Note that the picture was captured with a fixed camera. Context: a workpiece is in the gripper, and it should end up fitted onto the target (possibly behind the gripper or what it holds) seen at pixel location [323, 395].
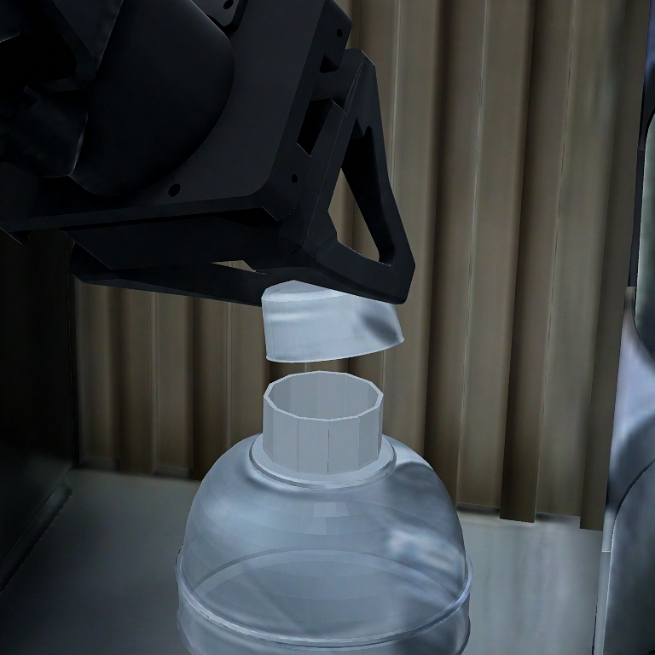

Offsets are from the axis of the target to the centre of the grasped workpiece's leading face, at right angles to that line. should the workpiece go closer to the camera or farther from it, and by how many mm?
closer to the camera, 12.8 mm
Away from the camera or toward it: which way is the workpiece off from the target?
away
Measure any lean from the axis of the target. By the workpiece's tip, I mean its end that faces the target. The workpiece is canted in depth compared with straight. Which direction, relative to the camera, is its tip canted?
Toward the camera
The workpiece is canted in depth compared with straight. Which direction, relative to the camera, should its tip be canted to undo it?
Away from the camera
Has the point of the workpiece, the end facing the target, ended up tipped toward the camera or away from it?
Toward the camera
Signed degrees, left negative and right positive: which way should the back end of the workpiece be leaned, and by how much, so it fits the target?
+9°
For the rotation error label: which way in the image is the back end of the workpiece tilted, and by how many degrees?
Left, 9°
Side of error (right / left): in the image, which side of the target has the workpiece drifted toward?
Right
